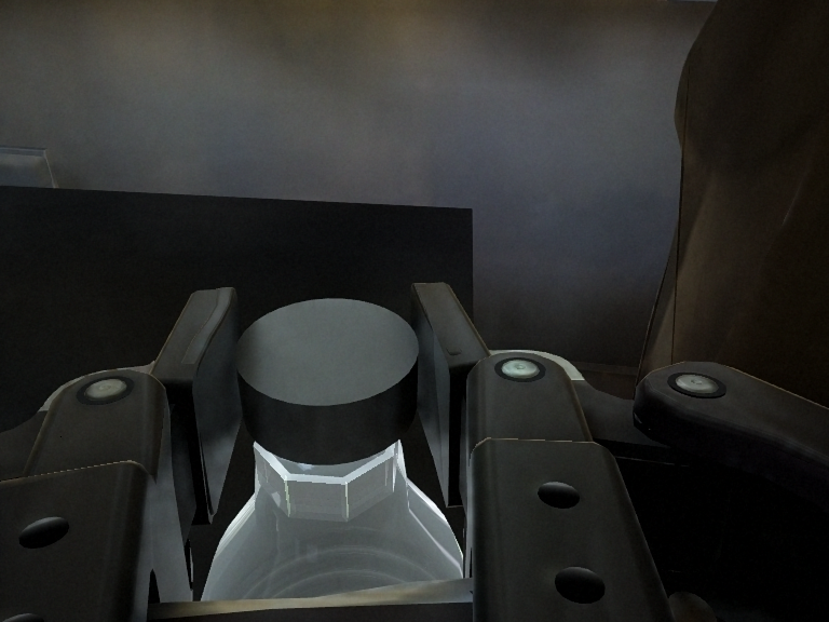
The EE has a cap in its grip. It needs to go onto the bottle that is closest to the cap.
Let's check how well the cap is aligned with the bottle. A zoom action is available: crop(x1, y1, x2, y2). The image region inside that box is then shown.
crop(220, 290, 490, 560)
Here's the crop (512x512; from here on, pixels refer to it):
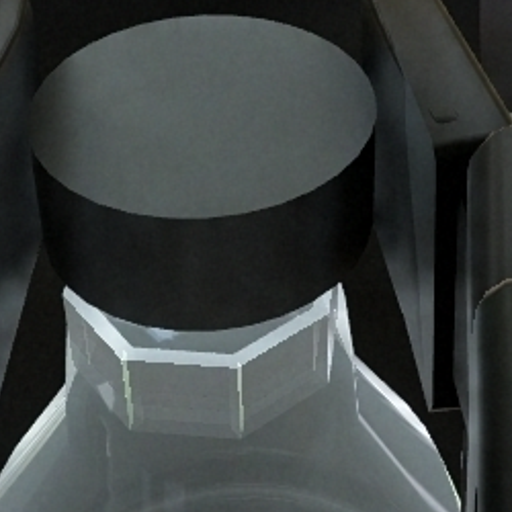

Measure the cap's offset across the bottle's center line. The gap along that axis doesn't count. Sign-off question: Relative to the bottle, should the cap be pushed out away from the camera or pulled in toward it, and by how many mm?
In toward the camera, 4.8 mm

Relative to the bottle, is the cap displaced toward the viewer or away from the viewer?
Away from the viewer
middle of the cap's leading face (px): (210, 212)
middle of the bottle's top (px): (205, 265)
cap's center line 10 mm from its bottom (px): (205, 123)
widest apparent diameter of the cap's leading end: 329 px
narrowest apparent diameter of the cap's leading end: 212 px
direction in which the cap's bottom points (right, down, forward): [-0.02, 0.84, 0.54]
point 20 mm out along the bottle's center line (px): (192, 80)
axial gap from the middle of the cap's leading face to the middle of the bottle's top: 1.9 mm
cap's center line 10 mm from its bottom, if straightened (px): (205, 125)
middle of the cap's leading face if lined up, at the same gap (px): (204, 249)
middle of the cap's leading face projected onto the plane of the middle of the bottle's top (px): (211, 228)
